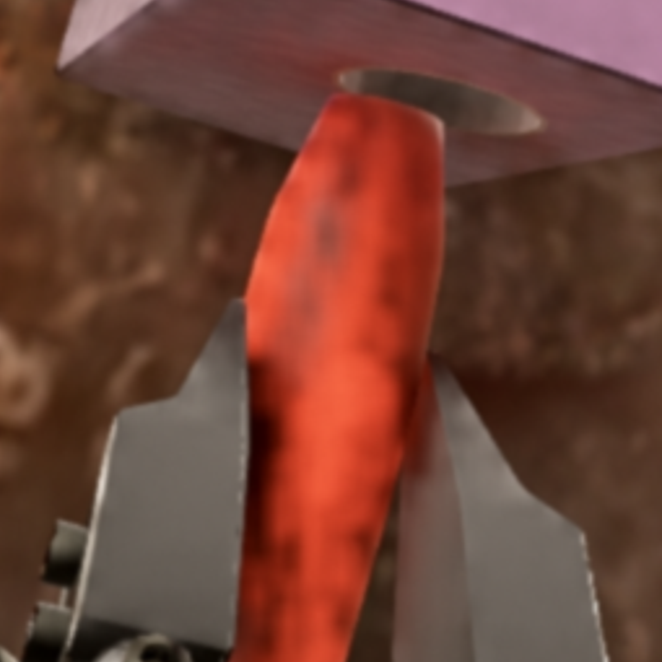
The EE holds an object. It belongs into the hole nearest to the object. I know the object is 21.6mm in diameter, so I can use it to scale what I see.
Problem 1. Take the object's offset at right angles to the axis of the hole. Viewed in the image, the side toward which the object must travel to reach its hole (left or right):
Right

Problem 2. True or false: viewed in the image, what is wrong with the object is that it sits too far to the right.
False
